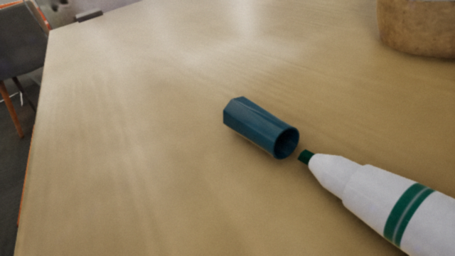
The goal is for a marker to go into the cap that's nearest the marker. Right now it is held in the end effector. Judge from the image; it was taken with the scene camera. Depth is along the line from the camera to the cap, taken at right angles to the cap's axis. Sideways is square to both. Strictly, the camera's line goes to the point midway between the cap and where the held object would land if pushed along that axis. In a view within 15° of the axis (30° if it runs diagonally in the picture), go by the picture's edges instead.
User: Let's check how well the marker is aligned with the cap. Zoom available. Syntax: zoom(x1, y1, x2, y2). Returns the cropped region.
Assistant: zoom(240, 80, 370, 210)
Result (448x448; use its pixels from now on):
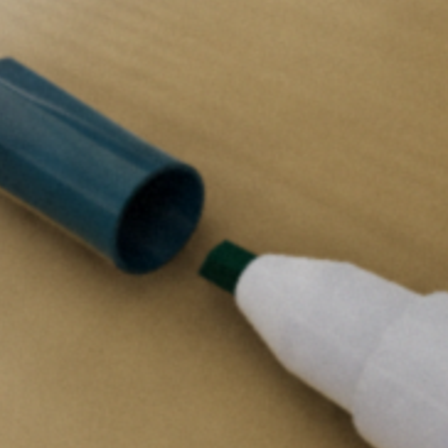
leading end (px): [203, 257]
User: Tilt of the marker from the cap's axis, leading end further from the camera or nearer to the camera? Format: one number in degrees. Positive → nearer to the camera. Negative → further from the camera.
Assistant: -2
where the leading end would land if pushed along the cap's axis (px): [163, 232]
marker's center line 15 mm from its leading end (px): [317, 322]
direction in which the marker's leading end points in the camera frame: [-0.53, -0.35, 0.77]
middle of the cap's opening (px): [159, 220]
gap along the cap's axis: 6.2 mm
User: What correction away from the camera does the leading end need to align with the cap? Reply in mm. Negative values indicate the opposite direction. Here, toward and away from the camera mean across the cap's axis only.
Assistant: -1.9
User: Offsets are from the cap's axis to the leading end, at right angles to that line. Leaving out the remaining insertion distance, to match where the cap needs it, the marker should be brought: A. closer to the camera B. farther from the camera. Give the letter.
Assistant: A
